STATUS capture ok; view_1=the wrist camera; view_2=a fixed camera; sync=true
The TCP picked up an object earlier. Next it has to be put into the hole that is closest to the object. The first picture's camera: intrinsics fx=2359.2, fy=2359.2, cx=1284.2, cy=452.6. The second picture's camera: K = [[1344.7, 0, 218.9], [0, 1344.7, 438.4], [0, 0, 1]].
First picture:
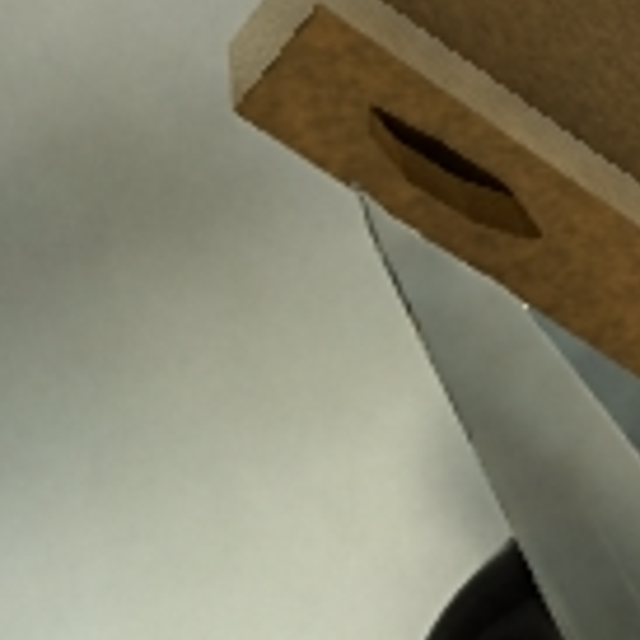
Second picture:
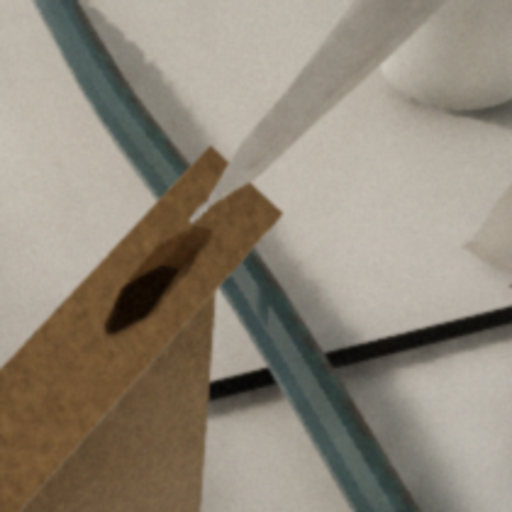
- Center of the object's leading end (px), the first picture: (434, 248)
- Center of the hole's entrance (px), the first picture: (452, 179)
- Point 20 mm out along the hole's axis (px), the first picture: (477, 248)
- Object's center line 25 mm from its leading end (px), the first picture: (505, 374)
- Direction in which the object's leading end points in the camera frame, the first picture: [-0.47, -0.41, 0.78]
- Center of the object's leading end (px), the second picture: (244, 163)
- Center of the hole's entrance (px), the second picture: (156, 276)
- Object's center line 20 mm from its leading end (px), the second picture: (314, 88)
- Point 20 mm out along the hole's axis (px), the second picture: (212, 213)
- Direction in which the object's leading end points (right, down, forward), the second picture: [-0.26, 0.10, 0.96]
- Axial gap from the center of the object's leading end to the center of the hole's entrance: 24.6 mm
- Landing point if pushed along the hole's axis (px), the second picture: (171, 248)
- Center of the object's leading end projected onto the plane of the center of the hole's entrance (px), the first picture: (408, 162)
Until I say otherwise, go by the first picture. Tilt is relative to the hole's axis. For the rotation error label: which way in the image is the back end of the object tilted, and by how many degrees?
Right, 4°
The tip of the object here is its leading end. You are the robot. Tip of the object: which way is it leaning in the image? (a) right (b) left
b
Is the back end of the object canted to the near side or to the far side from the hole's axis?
Far side
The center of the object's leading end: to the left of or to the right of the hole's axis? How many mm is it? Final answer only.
2.9 mm left
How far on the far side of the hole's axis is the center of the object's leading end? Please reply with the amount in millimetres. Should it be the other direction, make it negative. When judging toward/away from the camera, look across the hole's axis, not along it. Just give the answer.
-2.4
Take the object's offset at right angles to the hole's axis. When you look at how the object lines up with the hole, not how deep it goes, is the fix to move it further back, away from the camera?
Yes
